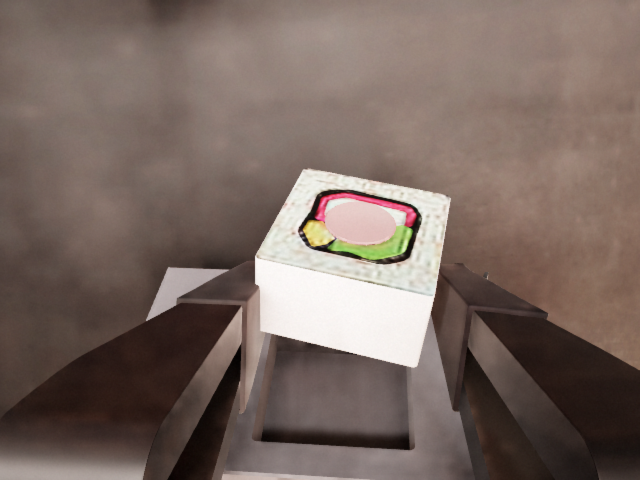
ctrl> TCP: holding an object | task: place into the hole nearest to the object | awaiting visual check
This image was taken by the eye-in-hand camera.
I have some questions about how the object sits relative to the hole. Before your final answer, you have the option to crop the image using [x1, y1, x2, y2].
[170, 100, 550, 480]
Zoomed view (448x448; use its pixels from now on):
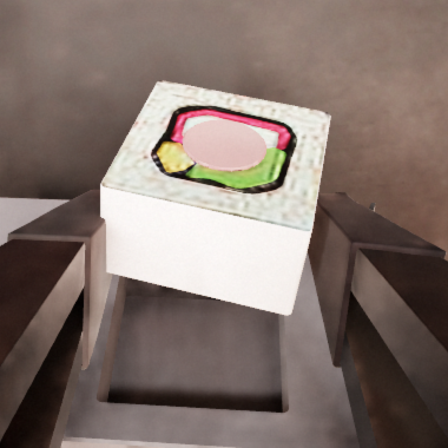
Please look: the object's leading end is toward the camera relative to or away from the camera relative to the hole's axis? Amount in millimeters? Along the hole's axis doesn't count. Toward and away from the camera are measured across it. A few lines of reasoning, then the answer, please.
Leading end at (214, 229), hole at (196, 328)
Gap along the axis ≈ 25.9 mm
Pushed straight in, it lands at (212, 312)
Its miss has a component of 16.0 px away from the camera
Scale that way ≈ 3.51 px/mm
Offset = 16.0 / 3.51 = 4.6 mm
=> away, 4.6 mm
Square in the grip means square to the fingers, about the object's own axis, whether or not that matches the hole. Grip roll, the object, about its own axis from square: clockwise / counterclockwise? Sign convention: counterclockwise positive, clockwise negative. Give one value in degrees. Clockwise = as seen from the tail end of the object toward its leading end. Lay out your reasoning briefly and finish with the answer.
Across its leading end, its midline runs from (128, 210) to (302, 249)
Square in the fingers, that would run from (125, 222) to (302, 237)
So it's rolled about 12° clockwise
=> -12
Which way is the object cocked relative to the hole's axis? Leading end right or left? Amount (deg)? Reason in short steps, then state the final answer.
Leading end at (214, 229)
20 mm back along its center line: (224, 151)
If it were straight, that would be at (215, 152)
The difference has a component of 8.8 px right
At about 5.33 px/mm, that's 8.8 / 5.33 = 1.7 mm
Its tail end leans asin(1.7 / 20) = 5° that way, so its leading end points left
=> left, 5°
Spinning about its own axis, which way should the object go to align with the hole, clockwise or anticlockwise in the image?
It should go anticlockwise.
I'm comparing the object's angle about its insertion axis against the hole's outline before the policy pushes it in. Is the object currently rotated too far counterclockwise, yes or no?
No.
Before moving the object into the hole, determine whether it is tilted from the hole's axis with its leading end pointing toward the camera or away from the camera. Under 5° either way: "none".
none
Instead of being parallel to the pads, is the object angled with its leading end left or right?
left
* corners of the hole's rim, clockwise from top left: (122, 259), (281, 266), (289, 413), (95, 401)
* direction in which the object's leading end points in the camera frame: [-0.06, 0.79, 0.61]
